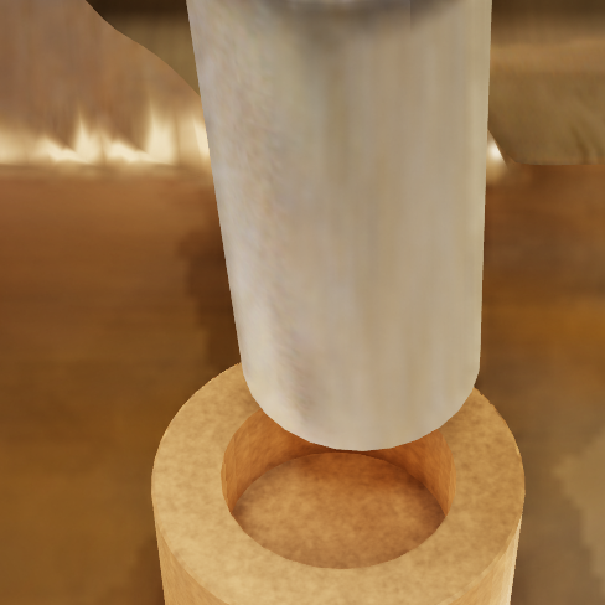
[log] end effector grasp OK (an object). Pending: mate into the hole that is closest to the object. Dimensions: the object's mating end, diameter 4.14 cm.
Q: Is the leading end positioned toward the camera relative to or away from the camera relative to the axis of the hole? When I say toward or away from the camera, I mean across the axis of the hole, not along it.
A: away

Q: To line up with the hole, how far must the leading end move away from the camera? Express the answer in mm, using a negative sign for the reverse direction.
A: -6.1

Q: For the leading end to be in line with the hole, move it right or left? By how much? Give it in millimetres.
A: 3.6 mm left

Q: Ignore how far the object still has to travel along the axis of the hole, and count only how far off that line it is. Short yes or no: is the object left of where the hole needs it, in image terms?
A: No

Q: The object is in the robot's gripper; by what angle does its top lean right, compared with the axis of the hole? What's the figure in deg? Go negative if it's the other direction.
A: -1

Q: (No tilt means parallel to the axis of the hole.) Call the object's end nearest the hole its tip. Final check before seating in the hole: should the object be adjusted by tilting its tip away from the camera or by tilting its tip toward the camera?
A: It should be adjusted by tilting its tip 6° toward the camera.
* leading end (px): (360, 354)
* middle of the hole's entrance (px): (338, 473)
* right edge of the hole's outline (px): (457, 474)
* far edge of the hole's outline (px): (340, 385)
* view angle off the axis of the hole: 39 degrees
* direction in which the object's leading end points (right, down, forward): [0.00, 0.61, 0.79]
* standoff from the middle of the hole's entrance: 24.7 mm
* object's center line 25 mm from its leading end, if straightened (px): (363, 247)
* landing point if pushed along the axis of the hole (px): (358, 447)
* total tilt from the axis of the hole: 6 degrees
